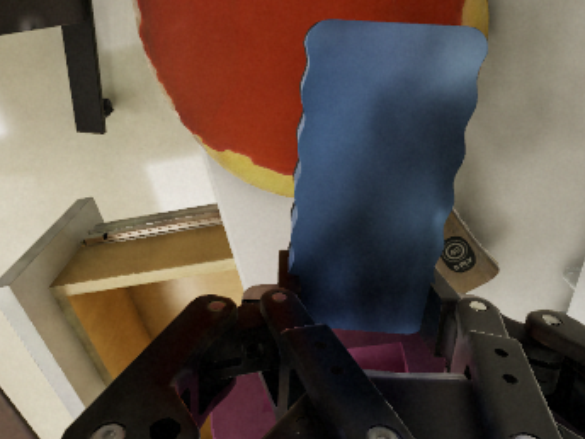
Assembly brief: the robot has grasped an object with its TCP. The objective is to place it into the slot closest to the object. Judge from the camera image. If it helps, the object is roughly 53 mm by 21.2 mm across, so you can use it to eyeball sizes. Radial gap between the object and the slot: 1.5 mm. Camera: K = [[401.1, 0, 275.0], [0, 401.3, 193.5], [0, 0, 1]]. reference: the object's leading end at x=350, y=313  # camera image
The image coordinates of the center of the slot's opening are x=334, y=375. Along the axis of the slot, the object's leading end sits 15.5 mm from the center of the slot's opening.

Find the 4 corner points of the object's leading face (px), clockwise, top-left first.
x=292, y=293, x=402, y=301, x=416, y=336, x=291, y=326
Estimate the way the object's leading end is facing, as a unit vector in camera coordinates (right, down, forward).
[-0.05, 0.93, 0.36]
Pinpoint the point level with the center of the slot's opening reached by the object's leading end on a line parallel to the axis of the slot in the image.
x=356, y=341
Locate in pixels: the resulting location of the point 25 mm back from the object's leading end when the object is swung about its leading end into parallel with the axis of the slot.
x=339, y=263
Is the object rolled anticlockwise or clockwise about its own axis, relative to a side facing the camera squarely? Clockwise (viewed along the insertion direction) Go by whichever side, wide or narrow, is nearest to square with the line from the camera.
Anticlockwise
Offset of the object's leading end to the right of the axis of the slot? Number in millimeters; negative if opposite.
11.6
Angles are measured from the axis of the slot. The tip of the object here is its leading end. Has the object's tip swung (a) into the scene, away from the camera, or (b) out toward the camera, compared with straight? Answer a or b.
b
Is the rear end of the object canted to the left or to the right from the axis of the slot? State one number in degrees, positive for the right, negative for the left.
17
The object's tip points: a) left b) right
a
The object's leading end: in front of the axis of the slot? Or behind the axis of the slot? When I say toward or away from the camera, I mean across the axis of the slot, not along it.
Behind
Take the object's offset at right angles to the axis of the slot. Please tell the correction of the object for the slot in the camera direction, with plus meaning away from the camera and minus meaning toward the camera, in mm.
-14.4 mm
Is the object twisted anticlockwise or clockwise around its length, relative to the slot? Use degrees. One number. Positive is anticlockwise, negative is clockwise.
1
